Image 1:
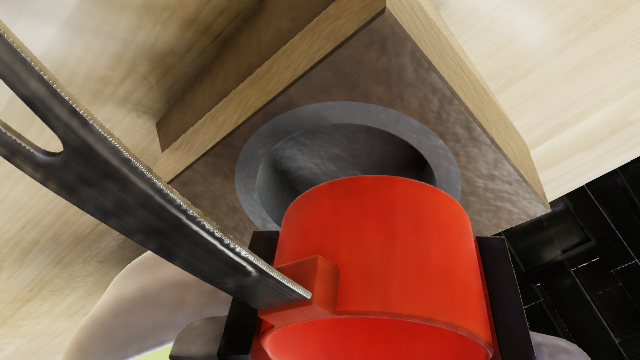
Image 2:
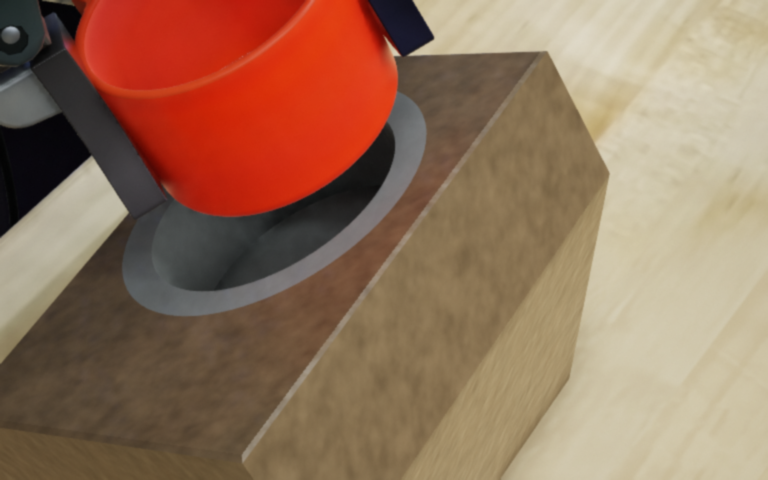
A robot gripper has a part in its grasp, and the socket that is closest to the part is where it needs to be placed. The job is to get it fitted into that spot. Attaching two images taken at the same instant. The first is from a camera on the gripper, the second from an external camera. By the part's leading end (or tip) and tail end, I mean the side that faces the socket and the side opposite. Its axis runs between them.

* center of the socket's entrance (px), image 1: [344, 195]
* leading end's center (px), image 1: [374, 225]
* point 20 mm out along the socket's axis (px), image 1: [340, 249]
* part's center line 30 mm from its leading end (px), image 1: [373, 333]
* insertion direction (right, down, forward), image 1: [0.10, -0.69, 0.72]
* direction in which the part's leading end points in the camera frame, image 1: [0.08, -0.79, 0.61]
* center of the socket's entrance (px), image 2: [271, 195]
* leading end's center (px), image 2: [282, 126]
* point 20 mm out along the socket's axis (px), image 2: [223, 117]
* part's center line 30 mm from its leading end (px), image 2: [214, 13]
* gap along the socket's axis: 11.8 mm
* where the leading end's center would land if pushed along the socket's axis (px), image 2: [310, 171]
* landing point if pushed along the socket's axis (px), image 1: [374, 195]
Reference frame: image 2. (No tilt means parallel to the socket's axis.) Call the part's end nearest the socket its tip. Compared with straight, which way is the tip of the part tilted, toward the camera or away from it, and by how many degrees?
Away from the camera, 9°
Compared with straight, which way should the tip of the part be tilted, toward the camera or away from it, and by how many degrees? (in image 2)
Toward the camera, 9°
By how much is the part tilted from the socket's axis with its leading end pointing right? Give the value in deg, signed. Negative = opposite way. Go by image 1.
-1
